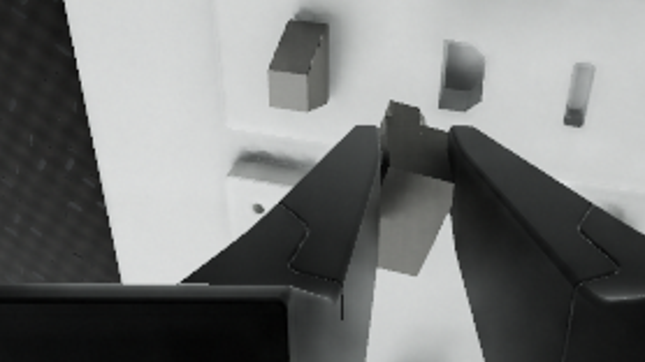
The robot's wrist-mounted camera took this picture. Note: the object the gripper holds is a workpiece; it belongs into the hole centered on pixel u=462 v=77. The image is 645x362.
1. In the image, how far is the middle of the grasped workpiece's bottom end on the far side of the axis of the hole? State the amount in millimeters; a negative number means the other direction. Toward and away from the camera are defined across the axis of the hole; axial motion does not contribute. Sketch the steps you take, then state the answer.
Leading end at x=395, y=138, hole at x=462, y=77
Gap along the axis ≈ 27.8 mm
Pushed straight in, it lands at x=417, y=76
Its miss has a component of 11.6 px farther from the camera
Scale that way ≈ 3.69 px/mm
Offset = 11.6 / 3.69 = 3.1 mm
So: 3.1
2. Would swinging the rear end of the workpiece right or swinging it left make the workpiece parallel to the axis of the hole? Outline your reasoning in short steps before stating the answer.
Leading end at x=395, y=138
20 mm back along its center line: x=401, y=202
If it were straight, that would be at x=374, y=199
The difference has a component of 27.3 px right
At about 5.73 px/mm, that's 27.3 / 5.73 = 4.8 mm
Its rear end leans asin(4.8 / 20) = 14° that way, so its leading end points left
So: left
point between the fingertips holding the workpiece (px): x=404, y=153
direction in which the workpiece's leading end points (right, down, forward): [0.00, -0.45, 0.89]
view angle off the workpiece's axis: 34°
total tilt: 14°
